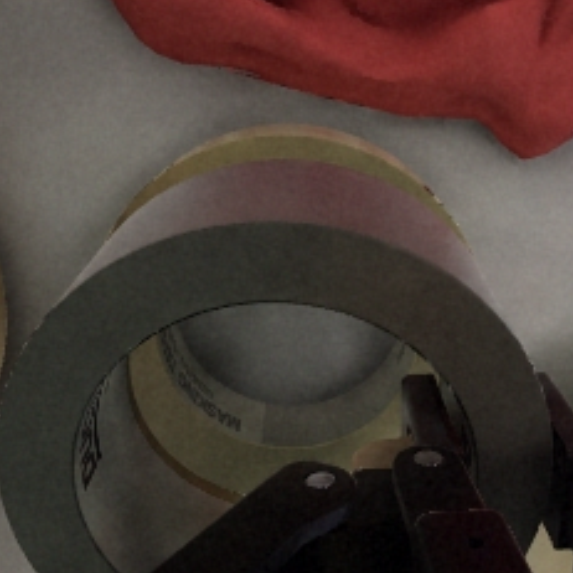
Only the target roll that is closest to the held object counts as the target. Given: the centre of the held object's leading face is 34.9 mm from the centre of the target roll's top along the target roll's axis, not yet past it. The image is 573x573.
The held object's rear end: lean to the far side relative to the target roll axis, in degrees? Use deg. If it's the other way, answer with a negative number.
0
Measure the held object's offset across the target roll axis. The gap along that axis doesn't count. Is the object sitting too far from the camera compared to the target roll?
No
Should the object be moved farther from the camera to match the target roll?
Yes
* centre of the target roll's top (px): (287, 337)
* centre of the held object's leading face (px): (285, 372)
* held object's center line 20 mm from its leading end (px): (283, 414)
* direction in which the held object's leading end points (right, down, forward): [0.00, -0.42, 0.91]
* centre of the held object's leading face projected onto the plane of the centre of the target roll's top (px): (290, 316)
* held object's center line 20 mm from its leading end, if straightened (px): (281, 414)
